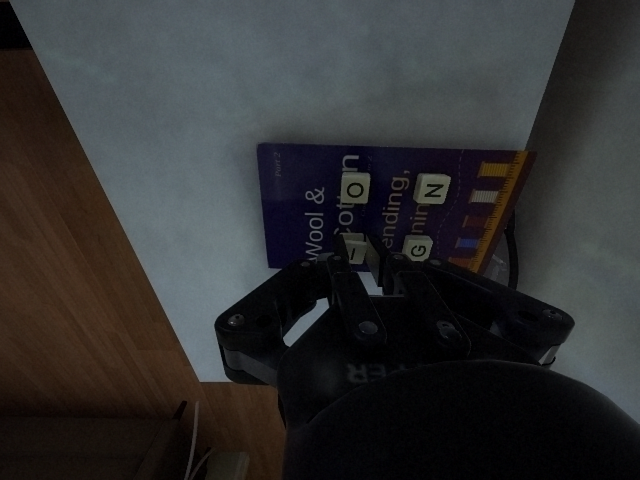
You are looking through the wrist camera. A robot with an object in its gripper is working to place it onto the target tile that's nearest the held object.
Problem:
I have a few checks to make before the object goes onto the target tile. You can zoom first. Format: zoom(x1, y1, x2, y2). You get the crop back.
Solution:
zoom(300, 200, 400, 300)
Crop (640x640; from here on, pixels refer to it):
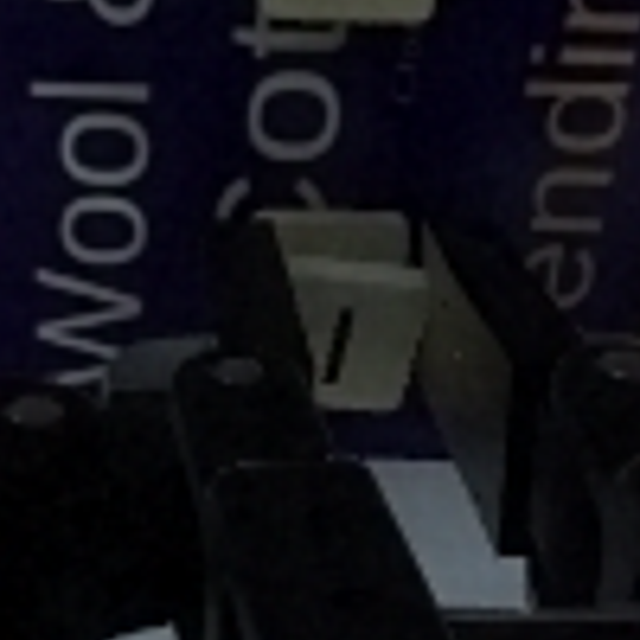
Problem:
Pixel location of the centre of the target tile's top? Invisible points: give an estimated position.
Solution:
(327, 293)
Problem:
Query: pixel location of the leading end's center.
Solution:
(332, 325)
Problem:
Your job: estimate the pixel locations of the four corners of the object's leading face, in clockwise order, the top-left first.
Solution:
(268, 251), (429, 267), (392, 394), (240, 380)
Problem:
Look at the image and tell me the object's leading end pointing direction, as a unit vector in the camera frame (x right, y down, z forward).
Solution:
[-0.02, -0.55, 0.83]
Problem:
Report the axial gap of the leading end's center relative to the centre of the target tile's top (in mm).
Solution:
8.3
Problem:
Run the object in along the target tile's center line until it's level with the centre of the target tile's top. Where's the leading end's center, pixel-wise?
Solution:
(326, 291)
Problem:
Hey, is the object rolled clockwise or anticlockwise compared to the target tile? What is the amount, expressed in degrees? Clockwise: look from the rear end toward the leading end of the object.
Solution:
7 deg clockwise
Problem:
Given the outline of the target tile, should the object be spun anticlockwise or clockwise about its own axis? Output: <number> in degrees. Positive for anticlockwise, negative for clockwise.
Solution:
7
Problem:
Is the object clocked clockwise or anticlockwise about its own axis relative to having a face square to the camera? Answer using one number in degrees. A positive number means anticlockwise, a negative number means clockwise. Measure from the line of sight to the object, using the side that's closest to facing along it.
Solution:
-22
